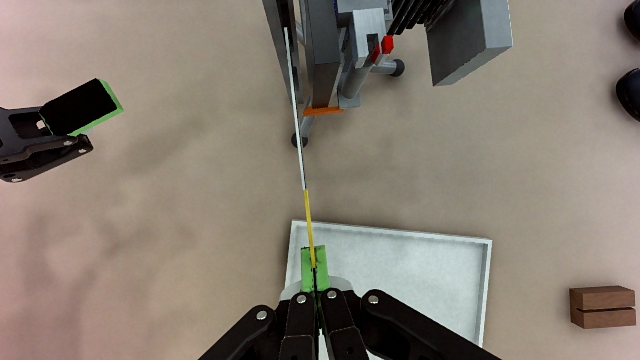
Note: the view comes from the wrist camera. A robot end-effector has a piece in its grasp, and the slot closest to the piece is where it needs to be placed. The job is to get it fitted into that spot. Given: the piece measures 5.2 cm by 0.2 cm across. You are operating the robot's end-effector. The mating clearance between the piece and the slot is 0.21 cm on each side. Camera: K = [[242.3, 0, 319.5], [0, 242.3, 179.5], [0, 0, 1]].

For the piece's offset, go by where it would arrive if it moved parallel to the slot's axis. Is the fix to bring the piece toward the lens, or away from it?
Toward the lens, 2 mm.
